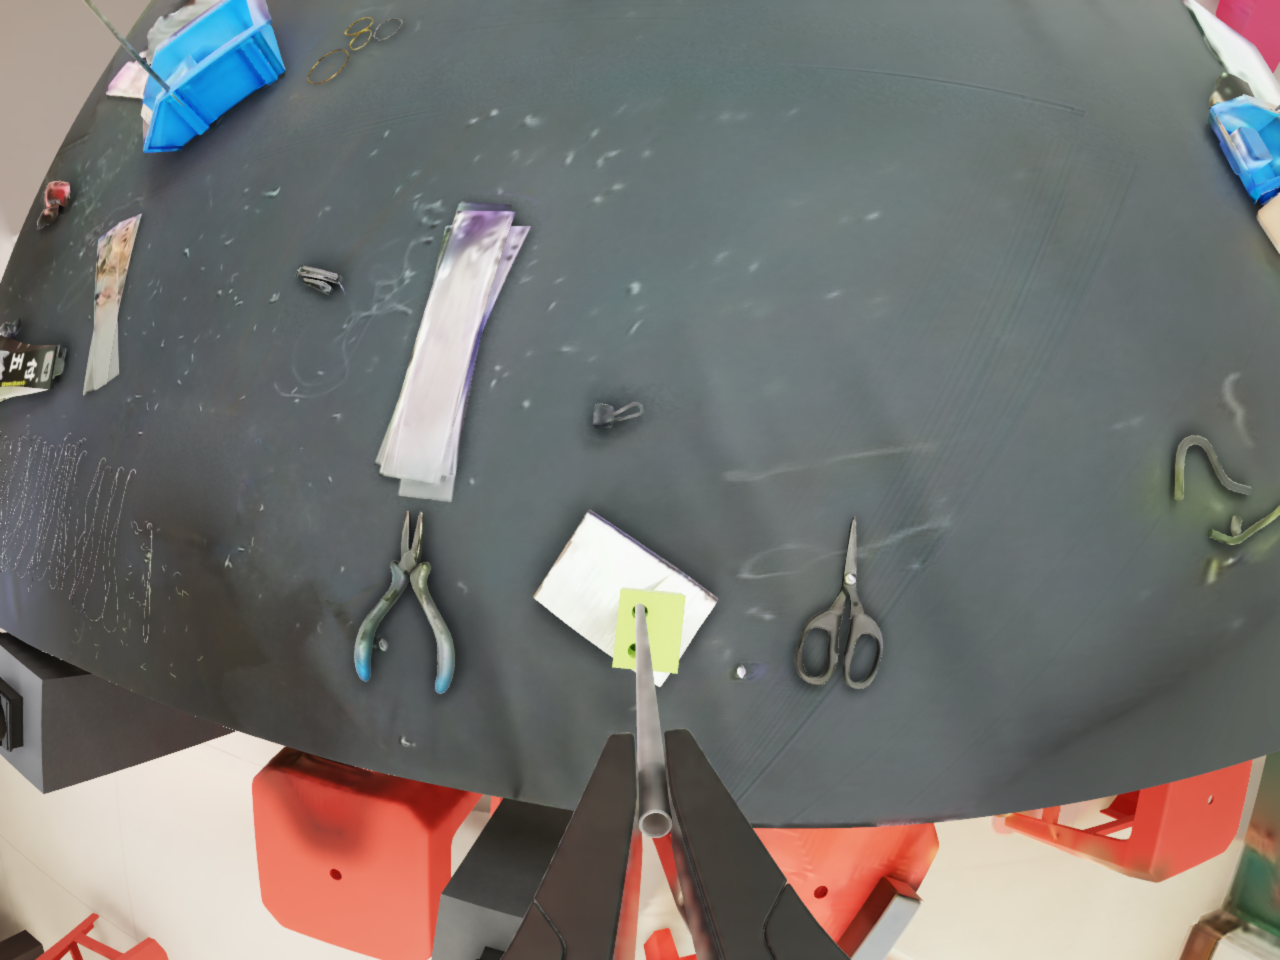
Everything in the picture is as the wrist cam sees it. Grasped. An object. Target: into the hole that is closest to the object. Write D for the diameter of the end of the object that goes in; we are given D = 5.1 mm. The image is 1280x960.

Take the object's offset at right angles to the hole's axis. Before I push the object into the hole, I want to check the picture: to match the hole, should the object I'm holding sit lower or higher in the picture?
lower
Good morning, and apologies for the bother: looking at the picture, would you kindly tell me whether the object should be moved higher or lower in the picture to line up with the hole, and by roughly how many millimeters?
Lower, by 3.9 mm
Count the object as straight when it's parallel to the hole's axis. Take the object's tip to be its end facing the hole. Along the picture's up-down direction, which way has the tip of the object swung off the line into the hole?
Upward
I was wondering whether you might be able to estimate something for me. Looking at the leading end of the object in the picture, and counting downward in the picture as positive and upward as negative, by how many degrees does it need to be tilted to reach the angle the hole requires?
+5°
